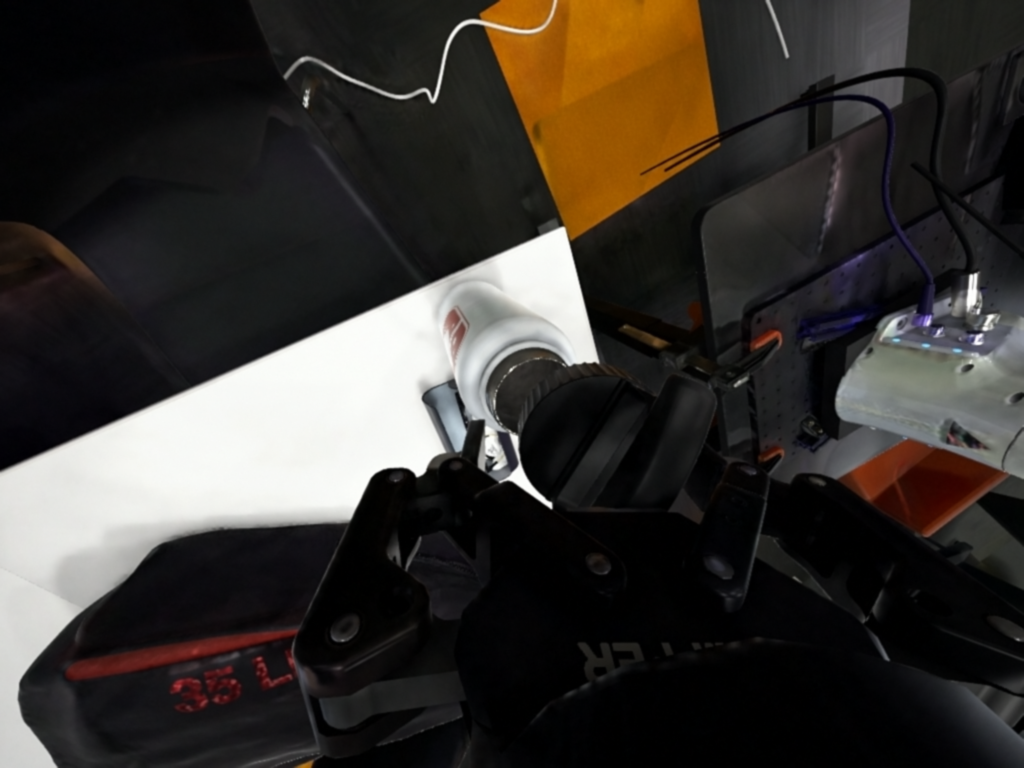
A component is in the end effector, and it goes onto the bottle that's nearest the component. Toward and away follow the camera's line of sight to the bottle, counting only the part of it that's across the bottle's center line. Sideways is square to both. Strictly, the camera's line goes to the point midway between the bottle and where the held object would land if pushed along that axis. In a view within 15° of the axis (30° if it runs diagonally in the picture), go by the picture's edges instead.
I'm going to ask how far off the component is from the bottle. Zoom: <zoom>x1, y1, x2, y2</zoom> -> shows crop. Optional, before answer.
<zoom>390, 250, 710, 570</zoom>
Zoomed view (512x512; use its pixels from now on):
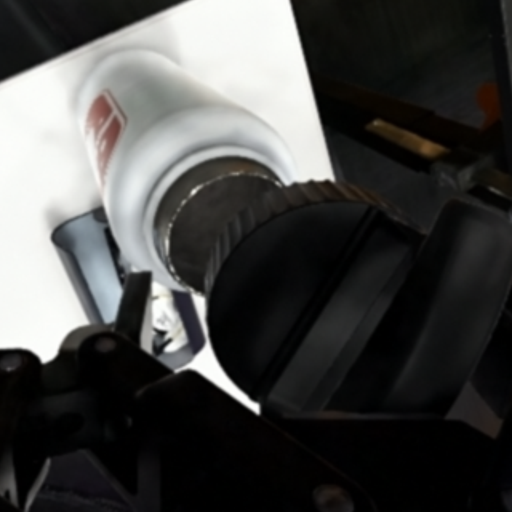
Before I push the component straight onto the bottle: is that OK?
No. Swing the component's rear end 8.5° to the right and 14.1° away from the viewer, pivoting on its leading end. Move the component 11.7 mm to the left. Then push it straight on.
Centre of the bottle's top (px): [234, 239]
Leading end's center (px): [312, 282]
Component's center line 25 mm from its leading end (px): [332, 322]
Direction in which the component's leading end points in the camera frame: [0.00, -0.32, 0.95]
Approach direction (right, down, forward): [-0.27, -0.40, 0.87]
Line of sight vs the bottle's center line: 33.7°
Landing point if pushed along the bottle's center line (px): [257, 220]
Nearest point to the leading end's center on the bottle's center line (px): [284, 305]
